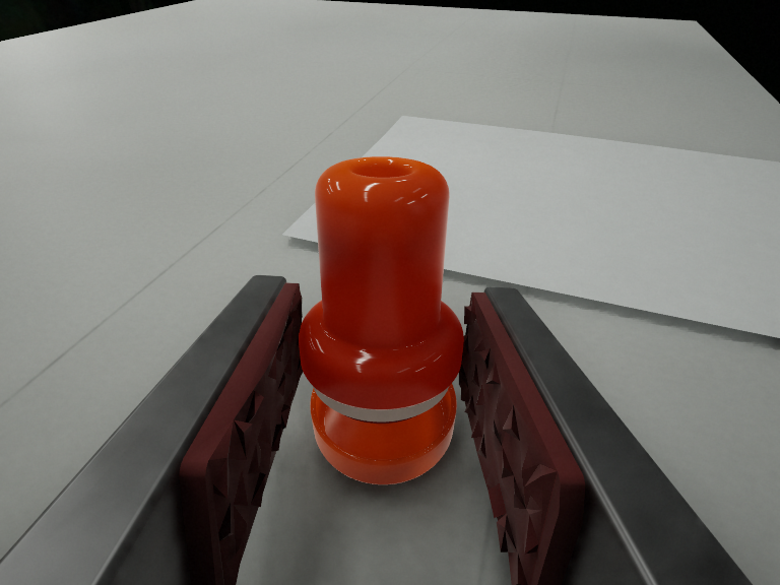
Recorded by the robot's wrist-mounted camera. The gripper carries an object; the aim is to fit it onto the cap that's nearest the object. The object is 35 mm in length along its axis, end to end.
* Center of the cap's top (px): (383, 396)
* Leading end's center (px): (381, 379)
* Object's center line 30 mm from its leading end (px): (382, 207)
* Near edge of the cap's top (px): (384, 464)
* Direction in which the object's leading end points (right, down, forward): [-0.01, 0.87, 0.50]
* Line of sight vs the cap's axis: 37°
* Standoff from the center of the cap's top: 4.1 mm
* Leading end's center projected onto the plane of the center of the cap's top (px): (381, 394)
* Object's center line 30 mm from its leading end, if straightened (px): (379, 224)
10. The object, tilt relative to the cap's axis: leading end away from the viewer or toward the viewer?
Toward
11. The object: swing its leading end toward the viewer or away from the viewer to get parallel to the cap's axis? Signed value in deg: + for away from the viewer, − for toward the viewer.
10
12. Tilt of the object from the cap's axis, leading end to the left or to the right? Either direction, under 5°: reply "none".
none
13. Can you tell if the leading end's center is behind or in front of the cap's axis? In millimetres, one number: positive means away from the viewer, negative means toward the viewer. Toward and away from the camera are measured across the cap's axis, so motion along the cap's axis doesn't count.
0.4
